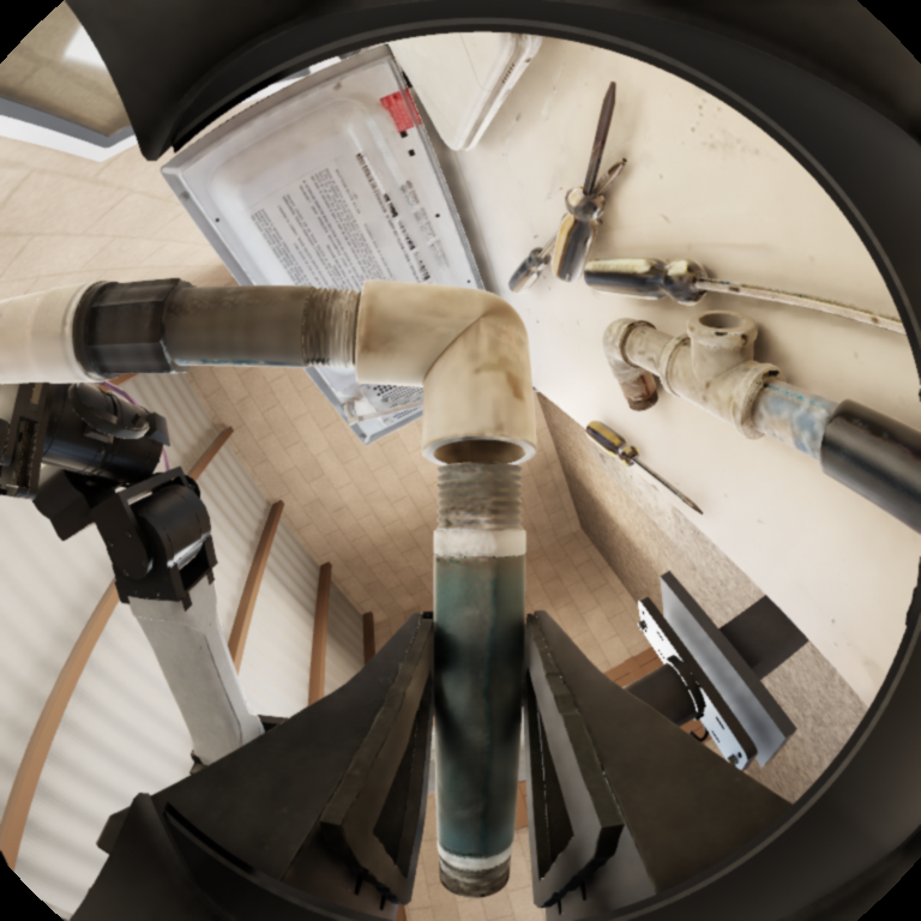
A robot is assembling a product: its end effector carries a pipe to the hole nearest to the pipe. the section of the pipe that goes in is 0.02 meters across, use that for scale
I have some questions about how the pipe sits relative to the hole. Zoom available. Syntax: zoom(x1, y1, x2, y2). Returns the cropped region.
zoom(240, 380, 670, 810)
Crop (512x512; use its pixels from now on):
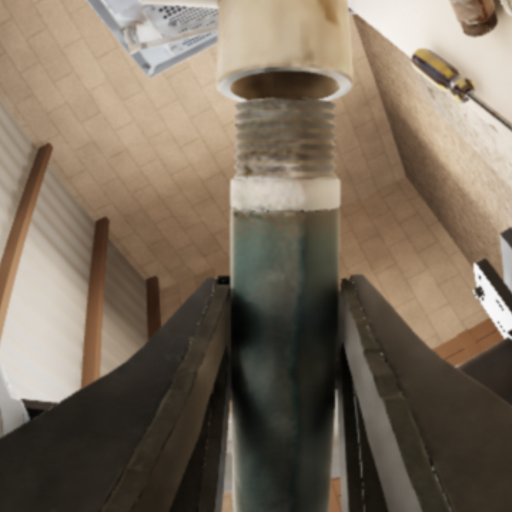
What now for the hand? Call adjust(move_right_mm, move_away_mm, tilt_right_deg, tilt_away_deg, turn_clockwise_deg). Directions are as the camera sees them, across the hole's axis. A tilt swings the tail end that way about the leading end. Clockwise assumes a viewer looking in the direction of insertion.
adjust(0.0, 0.2, 1, -7, 0)
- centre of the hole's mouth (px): (284, 88)
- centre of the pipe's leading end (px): (285, 105)
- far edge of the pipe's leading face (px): (285, 111)
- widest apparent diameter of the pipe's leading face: 102 px
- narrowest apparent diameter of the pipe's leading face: 14 px
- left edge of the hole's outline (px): (231, 89)
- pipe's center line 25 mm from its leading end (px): (285, 232)
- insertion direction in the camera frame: [0.00, -0.96, 0.28]
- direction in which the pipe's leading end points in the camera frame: [0.00, -0.99, 0.15]
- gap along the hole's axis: 3.4 mm
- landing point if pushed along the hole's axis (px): (284, 88)
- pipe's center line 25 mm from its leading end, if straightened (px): (287, 233)
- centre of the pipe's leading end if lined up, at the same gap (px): (285, 105)
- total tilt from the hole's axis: 8 degrees
